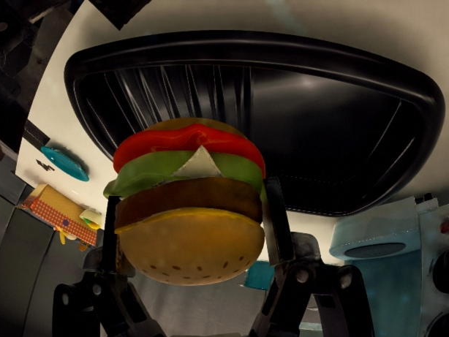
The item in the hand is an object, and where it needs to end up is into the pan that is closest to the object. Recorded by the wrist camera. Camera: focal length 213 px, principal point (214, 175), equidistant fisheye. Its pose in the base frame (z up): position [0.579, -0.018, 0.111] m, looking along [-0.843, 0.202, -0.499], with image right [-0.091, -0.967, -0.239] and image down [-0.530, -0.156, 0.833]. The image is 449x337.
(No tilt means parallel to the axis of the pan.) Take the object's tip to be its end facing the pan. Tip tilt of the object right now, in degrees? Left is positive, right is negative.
+18°

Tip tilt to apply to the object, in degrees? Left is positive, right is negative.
-18°

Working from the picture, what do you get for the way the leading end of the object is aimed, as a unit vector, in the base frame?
[0.07, 0.31, -0.95]

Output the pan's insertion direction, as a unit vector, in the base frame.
[0.00, 0.00, -1.00]

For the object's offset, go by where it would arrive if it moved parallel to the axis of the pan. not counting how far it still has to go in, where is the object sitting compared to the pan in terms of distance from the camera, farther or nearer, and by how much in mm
nearer, 9 mm

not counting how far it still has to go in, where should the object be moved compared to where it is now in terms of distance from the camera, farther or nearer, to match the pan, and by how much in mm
farther, 9 mm

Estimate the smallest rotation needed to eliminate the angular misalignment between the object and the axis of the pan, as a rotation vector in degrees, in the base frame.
[-18, 4, 0]

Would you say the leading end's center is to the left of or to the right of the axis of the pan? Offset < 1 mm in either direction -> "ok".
Left

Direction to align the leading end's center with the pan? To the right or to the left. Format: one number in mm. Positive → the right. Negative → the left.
25

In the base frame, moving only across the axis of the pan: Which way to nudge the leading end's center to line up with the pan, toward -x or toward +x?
-x
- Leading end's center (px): (190, 160)
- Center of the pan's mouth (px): (236, 155)
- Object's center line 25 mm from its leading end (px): (192, 203)
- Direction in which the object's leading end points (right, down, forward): [-0.08, -0.88, 0.47]
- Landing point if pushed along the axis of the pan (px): (200, 135)
